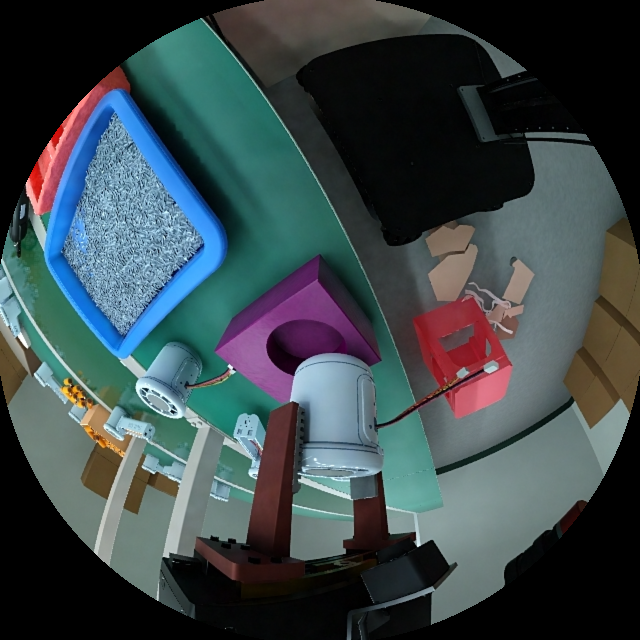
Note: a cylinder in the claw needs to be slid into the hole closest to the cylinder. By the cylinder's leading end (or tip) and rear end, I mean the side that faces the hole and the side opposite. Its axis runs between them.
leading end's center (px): (333, 374)
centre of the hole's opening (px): (306, 352)
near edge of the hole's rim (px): (305, 318)
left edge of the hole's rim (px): (266, 350)
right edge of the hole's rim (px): (346, 353)
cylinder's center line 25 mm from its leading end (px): (332, 409)
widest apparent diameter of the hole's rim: 81 px
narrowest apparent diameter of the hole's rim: 58 px
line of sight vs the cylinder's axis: 58°
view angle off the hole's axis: 44°
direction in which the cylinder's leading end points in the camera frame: [0.07, -0.69, 0.72]
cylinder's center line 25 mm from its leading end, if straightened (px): (334, 406)
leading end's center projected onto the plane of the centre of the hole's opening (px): (333, 365)
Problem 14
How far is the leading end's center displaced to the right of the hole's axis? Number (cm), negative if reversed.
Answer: +1.85
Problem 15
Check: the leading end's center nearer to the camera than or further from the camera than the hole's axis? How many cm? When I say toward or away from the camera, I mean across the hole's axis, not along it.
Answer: 1.16 cm further
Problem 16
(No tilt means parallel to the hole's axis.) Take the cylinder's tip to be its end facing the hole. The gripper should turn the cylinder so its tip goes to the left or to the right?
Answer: So the tip goes to the left.
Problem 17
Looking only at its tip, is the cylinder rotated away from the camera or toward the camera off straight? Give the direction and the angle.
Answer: Toward the camera, 9°
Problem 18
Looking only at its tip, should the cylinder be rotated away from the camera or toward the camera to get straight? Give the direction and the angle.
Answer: Away from the camera, 9°
